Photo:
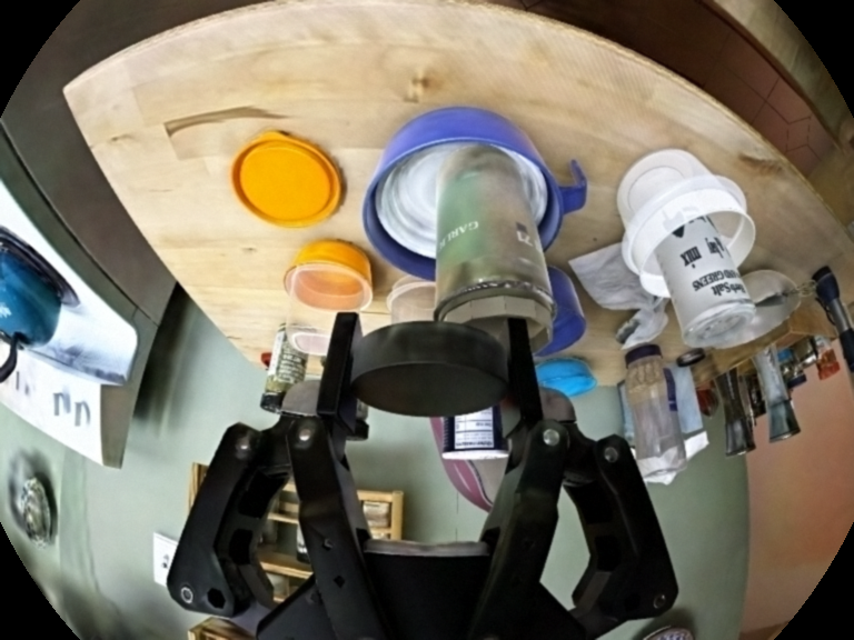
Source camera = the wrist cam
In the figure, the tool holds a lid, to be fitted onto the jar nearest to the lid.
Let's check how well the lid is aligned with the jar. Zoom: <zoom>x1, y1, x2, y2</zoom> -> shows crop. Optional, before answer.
<zoom>170, 110, 630, 570</zoom>
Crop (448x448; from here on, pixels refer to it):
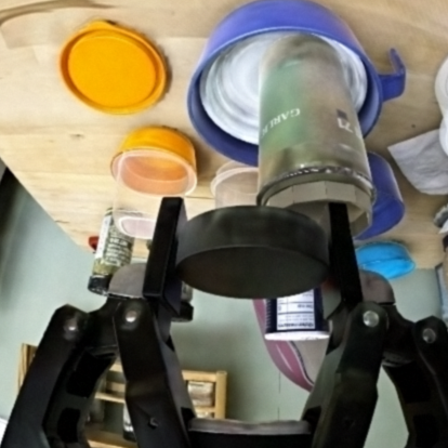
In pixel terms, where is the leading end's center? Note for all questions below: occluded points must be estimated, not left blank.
(253, 244)
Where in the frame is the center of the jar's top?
(318, 226)
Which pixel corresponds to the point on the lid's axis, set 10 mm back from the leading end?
(252, 272)
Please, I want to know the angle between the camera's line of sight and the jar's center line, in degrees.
66
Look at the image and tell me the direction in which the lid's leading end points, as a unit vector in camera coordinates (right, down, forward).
[0.02, -0.84, 0.54]
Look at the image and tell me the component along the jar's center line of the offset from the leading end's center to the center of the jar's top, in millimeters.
12
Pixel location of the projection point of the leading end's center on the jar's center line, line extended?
(320, 256)
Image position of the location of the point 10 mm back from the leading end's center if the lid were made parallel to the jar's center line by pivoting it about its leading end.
(252, 273)
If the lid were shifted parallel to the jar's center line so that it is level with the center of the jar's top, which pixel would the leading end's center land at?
(253, 211)
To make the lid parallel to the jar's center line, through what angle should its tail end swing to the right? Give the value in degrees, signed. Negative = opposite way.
-1
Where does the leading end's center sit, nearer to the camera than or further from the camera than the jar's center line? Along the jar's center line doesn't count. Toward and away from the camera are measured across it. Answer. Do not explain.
Nearer
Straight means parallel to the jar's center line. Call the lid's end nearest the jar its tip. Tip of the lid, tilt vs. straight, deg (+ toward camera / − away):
-4°
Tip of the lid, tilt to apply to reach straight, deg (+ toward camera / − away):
4°
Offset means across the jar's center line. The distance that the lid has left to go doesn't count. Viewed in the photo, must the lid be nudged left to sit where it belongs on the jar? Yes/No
No
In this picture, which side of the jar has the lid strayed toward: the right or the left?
It has strayed toward the left.
